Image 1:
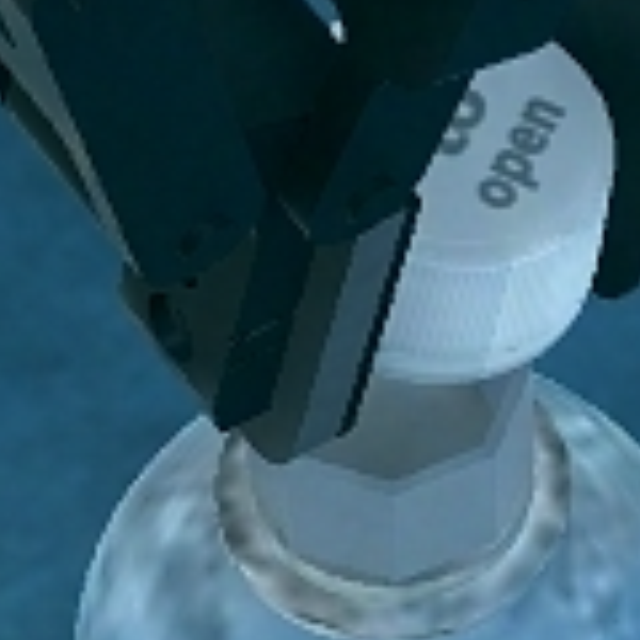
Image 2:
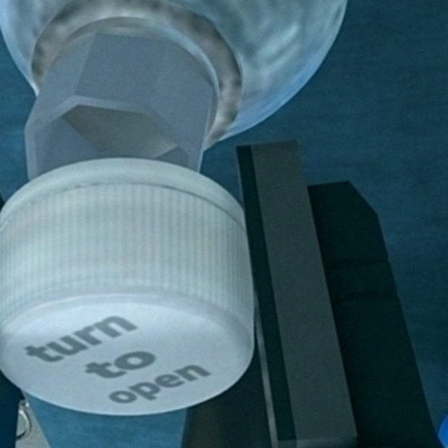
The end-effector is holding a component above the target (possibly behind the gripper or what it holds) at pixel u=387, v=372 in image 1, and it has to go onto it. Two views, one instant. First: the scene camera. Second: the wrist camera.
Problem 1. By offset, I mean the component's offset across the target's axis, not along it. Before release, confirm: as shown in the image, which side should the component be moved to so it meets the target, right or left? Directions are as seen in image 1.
Left
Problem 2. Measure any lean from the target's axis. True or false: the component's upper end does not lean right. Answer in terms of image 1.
false
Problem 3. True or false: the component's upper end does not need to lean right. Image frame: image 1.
true
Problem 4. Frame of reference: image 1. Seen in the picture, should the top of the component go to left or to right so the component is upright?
left
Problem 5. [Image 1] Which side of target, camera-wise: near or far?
Far.
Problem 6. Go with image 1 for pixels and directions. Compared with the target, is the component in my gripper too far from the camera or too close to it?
It's too far from the camera.
